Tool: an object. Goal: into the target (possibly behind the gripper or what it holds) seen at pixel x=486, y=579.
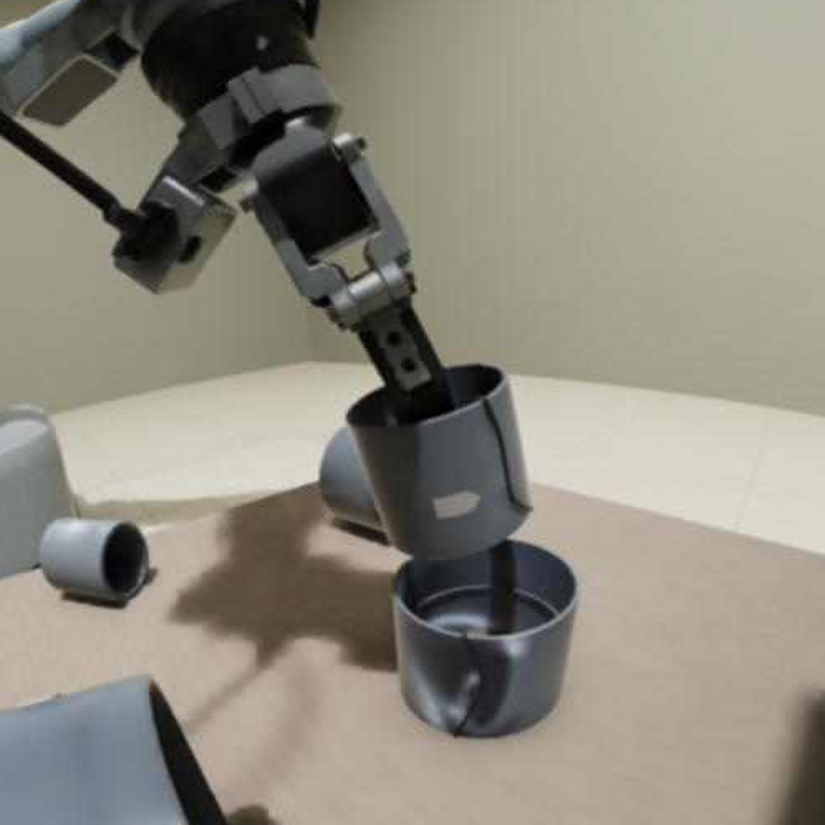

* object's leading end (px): (459, 514)
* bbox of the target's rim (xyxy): [396, 538, 575, 635]
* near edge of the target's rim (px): (487, 636)
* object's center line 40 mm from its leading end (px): (439, 437)
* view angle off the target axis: 58 degrees
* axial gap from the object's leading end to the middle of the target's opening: 3.04 cm
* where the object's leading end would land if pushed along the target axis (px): (460, 569)
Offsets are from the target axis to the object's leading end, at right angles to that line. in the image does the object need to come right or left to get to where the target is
right
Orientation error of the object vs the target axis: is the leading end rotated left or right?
right
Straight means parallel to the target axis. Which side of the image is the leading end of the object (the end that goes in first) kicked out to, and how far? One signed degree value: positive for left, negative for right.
-12°
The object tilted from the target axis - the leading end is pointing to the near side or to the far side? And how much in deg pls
far side, 8 degrees
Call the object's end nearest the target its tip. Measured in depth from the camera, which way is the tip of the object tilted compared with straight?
Away from the camera
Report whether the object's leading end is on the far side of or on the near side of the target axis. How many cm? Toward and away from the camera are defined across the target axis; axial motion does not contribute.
far side, 0.89 cm
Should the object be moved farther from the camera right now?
No
